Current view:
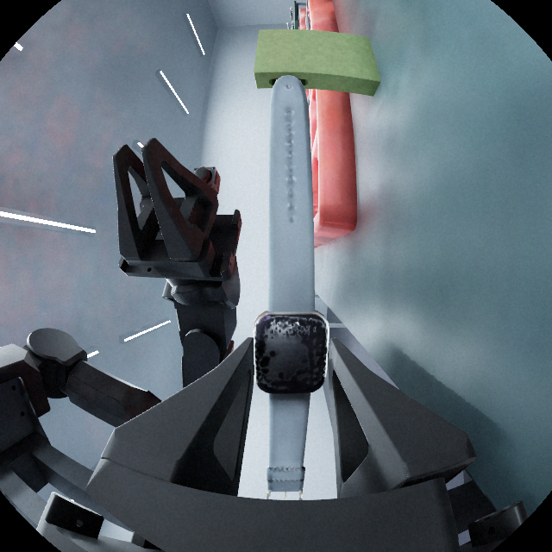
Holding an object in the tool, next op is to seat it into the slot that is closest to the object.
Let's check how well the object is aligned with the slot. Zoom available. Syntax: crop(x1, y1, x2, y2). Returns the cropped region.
crop(220, 40, 390, 210)
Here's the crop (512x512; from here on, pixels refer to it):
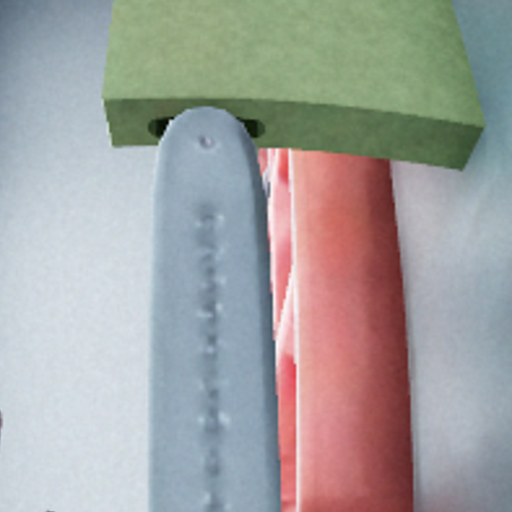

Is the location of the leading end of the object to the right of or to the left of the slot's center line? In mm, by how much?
left, 0.2 mm

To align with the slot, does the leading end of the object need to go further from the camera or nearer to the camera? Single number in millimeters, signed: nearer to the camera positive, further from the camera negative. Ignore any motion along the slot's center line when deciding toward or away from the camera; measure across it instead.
-11.2

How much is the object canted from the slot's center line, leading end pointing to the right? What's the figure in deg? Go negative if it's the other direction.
-2

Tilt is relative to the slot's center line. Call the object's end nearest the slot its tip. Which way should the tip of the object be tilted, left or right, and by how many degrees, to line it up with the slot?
Right, 2 degrees

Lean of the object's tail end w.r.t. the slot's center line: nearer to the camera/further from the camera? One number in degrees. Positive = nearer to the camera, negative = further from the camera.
+1
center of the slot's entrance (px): x=206, y=127
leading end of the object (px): x=206, y=110
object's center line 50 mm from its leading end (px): x=210, y=314
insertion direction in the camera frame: [0.03, -1.00, -0.04]
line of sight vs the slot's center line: 46 degrees

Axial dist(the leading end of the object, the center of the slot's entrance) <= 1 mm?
no
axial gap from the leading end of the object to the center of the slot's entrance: 5.7 mm
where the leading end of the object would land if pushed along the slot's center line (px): x=206, y=92
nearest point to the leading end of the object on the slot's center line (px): x=206, y=145
